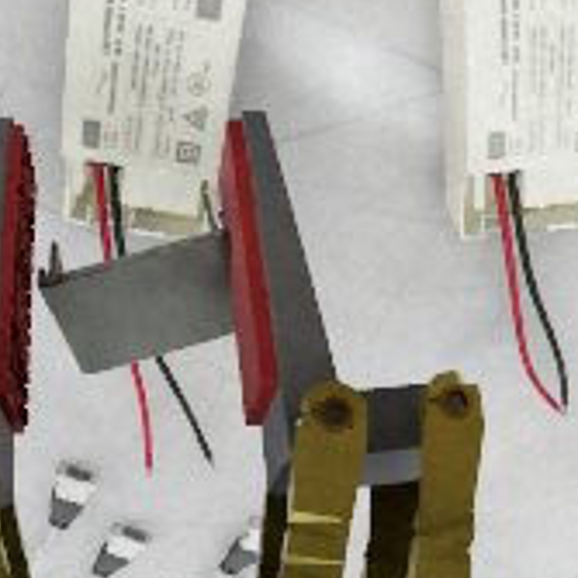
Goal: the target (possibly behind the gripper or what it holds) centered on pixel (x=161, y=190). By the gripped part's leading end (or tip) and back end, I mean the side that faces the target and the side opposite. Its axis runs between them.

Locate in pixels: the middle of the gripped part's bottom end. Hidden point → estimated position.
(144, 258)
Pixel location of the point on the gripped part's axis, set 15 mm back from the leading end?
(147, 298)
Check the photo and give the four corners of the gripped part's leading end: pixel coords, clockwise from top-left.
(50, 242), (208, 193), (235, 273), (87, 318)
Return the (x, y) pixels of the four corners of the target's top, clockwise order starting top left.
(124, 162), (203, 173), (197, 217), (120, 206)
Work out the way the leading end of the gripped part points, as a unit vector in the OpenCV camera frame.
[-0.08, -0.45, 0.89]
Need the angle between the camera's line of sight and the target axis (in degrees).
30.2°
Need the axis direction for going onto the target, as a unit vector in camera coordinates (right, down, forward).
[0.09, -0.47, 0.88]
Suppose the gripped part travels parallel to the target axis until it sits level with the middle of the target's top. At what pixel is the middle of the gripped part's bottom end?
(161, 190)
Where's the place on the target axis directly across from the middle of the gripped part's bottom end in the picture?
(144, 258)
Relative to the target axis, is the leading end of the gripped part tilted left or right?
left
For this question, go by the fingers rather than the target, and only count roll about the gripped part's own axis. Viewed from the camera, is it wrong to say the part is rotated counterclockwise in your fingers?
No
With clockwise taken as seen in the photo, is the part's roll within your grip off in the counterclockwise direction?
Yes
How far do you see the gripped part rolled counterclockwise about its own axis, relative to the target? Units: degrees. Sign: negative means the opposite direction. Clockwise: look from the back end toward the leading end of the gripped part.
+23.8
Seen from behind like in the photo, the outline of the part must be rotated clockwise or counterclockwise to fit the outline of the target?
clockwise
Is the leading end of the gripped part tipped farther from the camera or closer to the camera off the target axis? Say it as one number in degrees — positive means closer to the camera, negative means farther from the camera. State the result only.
-3.8
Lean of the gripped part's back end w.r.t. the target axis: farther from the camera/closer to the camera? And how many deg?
closer, 3.8°
